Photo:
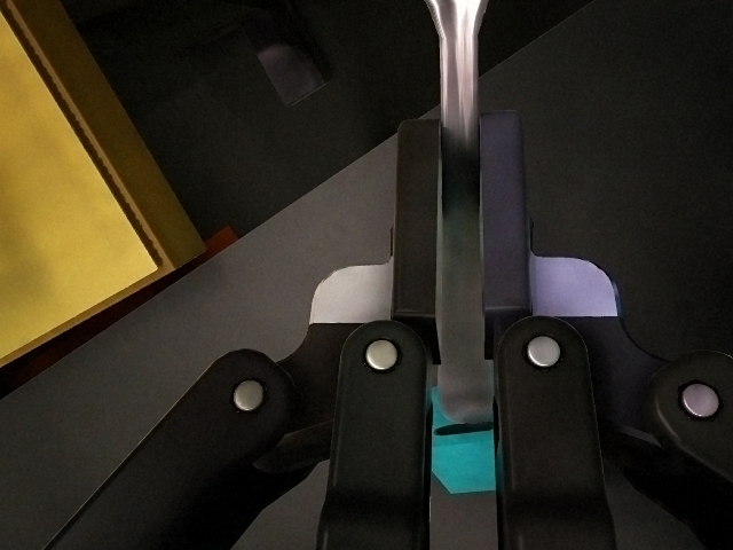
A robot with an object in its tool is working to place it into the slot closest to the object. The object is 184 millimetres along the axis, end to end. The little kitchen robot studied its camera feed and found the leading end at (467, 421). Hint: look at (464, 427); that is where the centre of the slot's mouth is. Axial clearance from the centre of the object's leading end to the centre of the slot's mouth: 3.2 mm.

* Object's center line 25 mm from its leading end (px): (464, 369)
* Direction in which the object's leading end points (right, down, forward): [0.13, 0.67, 0.73]
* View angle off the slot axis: 30 degrees
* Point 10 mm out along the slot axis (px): (453, 411)
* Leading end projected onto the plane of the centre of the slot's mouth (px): (470, 426)
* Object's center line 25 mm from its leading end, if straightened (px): (438, 378)
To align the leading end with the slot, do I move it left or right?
Left
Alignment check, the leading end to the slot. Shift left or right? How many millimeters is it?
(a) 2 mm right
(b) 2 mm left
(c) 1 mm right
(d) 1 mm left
b
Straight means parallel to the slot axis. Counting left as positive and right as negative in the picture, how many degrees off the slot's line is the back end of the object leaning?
-15°
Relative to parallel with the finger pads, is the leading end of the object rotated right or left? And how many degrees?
1 degree right
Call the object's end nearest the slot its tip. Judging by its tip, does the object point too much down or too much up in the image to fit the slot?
down
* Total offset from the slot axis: 2 mm
